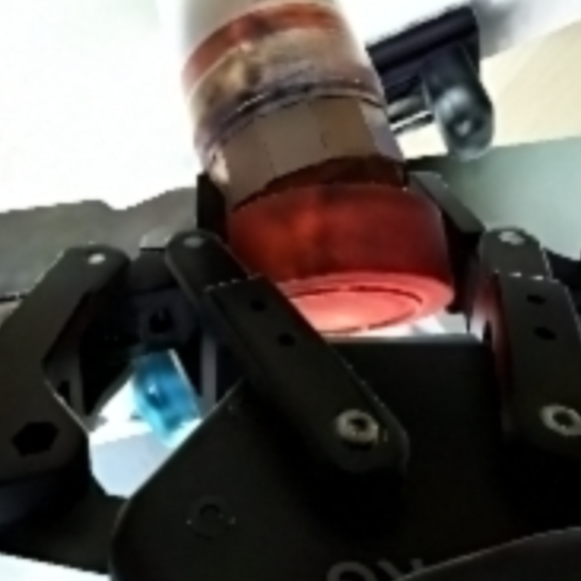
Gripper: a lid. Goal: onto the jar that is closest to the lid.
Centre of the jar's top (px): x=318, y=206
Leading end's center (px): x=326, y=232
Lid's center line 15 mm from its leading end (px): x=333, y=291
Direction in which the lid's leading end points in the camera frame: [-0.03, -0.87, 0.48]
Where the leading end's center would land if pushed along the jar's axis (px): x=317, y=208
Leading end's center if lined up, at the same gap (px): x=326, y=230
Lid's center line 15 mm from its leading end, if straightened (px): x=346, y=288
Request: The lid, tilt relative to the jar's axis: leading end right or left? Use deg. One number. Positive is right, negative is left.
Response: 12
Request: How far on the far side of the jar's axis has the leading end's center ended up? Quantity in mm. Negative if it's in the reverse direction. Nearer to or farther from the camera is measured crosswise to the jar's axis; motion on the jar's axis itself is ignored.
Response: 1
